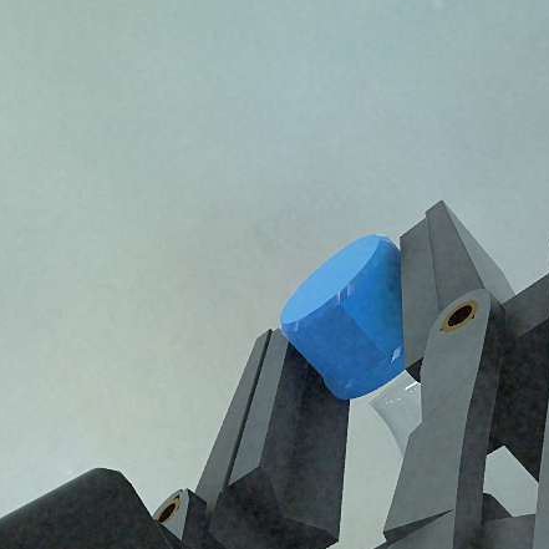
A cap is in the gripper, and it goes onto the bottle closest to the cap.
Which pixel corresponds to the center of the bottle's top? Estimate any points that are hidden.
(412, 368)

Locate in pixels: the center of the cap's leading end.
(388, 345)

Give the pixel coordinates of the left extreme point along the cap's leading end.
(333, 393)

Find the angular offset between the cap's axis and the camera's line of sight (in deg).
69°

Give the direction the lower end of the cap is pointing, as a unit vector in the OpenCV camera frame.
[0.66, 0.72, 0.24]

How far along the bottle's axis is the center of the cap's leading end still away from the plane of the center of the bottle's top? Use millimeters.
9 mm

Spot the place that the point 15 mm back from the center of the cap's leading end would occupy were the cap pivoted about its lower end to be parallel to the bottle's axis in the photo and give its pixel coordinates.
(347, 293)

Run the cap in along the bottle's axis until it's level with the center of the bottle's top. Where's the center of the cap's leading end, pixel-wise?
(411, 375)

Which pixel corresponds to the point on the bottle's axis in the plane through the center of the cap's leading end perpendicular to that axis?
(389, 339)

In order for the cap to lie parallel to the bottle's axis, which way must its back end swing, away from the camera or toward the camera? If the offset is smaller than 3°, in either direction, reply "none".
away

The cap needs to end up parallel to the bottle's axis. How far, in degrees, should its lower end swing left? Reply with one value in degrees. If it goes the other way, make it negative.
+3

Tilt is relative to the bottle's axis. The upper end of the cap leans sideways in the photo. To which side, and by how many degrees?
Left, 3°

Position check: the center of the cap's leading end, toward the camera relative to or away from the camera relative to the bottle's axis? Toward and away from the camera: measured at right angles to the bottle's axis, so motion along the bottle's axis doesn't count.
toward

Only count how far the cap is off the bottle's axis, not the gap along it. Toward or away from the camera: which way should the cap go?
Away from the camera
